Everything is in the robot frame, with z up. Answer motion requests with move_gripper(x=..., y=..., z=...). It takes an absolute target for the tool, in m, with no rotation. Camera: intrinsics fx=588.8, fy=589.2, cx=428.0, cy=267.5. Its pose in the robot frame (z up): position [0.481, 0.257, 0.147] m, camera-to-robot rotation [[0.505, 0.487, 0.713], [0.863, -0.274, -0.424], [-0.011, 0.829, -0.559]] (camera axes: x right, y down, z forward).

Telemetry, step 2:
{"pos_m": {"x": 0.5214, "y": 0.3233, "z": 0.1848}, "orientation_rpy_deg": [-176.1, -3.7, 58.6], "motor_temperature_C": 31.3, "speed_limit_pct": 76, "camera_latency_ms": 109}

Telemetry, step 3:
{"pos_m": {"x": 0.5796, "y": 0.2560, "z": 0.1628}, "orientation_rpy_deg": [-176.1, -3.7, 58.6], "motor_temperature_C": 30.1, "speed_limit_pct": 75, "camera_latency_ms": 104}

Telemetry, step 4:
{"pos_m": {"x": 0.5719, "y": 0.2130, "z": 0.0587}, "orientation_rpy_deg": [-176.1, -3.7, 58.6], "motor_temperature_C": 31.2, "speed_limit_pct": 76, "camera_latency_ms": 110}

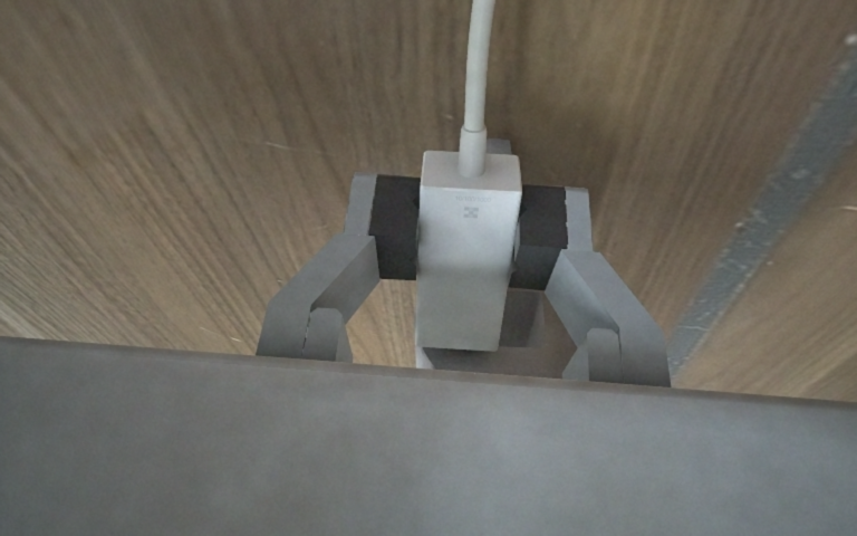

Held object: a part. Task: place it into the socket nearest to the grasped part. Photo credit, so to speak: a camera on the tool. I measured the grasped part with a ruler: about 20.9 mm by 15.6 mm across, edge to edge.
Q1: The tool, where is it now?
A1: {"x": 0.5719, "y": 0.2130, "z": 0.0587}

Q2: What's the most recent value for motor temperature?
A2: 31.2 C
